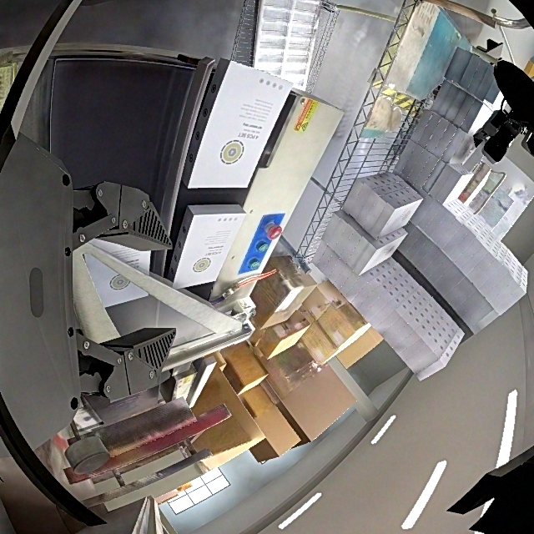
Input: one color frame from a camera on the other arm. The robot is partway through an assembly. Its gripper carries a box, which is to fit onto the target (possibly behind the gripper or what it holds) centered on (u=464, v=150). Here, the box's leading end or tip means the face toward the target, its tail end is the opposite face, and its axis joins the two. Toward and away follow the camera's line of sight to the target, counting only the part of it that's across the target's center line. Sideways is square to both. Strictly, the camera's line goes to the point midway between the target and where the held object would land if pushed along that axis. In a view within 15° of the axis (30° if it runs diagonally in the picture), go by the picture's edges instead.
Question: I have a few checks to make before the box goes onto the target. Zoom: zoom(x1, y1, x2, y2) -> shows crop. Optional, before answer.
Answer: zoom(400, 100, 500, 200)
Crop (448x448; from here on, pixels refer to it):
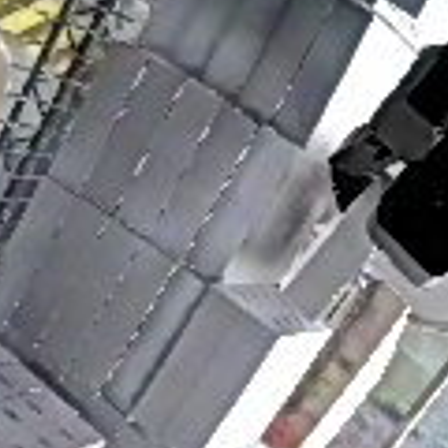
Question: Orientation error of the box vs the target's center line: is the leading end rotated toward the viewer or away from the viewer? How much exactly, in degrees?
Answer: toward, 12°
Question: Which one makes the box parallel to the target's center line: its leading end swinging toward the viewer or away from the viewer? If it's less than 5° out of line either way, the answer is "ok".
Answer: away
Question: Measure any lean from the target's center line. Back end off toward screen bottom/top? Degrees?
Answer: Toward screen bottom, 7°
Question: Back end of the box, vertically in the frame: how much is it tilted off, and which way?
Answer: 7°, down
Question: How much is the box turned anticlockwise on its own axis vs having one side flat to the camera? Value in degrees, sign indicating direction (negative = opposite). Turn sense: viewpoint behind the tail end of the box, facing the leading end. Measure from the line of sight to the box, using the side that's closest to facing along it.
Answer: -2
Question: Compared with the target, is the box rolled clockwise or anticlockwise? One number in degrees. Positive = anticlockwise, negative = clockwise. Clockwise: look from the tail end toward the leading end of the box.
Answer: -7
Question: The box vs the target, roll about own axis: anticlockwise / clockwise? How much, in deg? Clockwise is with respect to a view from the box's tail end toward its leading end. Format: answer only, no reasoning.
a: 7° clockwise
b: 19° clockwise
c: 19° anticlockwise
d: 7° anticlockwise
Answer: a
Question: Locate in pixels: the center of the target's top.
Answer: (288, 223)
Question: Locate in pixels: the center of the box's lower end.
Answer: (327, 230)
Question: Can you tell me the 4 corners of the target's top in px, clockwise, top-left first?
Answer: (297, 147), (348, 170), (279, 284), (215, 286)
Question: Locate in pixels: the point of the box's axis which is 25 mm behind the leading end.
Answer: (353, 255)
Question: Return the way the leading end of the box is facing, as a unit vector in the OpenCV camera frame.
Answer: [-0.66, -0.71, 0.23]
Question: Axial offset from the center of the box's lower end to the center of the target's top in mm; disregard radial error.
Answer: Unclear at this size: probably 0 to 44 mm. A closer look would help.
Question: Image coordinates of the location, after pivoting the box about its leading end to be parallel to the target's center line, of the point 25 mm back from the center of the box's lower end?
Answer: (355, 252)
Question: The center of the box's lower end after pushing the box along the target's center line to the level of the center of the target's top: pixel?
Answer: (297, 207)
